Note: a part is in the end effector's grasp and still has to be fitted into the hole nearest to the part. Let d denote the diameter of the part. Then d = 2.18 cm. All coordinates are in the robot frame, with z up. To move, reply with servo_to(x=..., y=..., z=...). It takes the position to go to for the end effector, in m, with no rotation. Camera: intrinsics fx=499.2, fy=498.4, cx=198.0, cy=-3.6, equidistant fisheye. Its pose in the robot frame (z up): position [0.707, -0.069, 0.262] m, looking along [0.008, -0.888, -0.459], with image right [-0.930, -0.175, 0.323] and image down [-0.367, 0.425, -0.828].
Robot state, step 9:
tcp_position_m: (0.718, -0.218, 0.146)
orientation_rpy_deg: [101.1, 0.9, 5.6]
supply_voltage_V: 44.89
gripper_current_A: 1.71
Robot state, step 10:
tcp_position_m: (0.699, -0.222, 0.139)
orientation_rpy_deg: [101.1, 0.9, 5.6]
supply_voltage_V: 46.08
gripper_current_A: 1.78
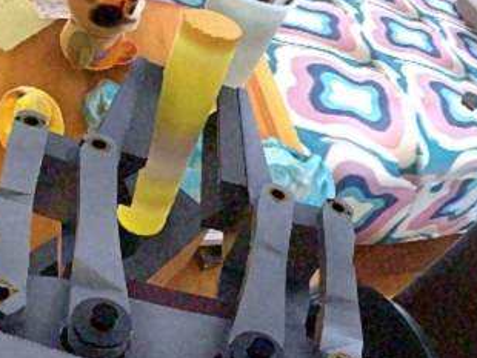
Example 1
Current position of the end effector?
(0.699, -0.222, 0.139)

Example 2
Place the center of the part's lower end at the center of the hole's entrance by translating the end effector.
servo_to(x=0.705, y=-0.218, z=0.121)

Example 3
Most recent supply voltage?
46.08 V

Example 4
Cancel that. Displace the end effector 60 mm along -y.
servo_to(x=0.699, y=-0.282, z=0.139)

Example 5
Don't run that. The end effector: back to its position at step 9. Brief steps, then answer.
Now at (0.699, -0.222, 0.139)
Move by (0.019, 0.004, 0.007)
x: 0.699 + 0.019 = 0.718
y: -0.222 + 0.004 = -0.218
z: 0.139 + 0.007 = 0.146
Answer: servo_to(x=0.718, y=-0.218, z=0.146)
